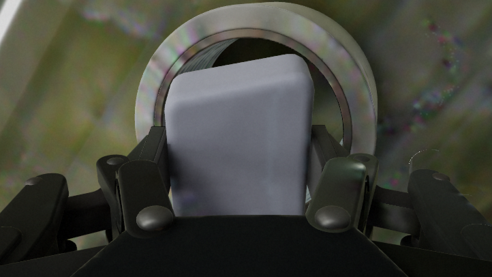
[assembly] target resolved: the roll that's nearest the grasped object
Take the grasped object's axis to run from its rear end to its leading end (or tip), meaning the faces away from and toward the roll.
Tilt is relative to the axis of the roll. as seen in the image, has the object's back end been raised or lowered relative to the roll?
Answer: it's been lowered.
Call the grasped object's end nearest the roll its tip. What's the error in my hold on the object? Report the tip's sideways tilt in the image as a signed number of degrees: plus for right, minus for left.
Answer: -15°
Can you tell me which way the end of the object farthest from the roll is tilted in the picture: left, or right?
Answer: Right
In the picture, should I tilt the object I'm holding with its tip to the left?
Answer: No
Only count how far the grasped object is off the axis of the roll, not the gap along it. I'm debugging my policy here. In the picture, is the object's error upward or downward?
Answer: Downward
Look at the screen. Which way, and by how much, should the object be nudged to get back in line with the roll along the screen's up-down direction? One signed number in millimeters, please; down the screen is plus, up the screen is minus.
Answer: -0.6 mm
